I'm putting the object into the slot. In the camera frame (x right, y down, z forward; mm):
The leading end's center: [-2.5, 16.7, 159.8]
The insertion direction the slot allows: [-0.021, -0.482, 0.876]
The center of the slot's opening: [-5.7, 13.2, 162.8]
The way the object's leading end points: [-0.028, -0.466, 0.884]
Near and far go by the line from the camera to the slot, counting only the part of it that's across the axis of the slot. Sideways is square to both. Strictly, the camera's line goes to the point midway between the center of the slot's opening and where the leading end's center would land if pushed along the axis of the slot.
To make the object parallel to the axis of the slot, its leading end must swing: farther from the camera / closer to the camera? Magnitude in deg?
1° closer
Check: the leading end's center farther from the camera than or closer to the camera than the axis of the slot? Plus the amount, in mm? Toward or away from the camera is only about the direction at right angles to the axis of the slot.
2 mm farther
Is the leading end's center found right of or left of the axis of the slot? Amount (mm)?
3 mm right
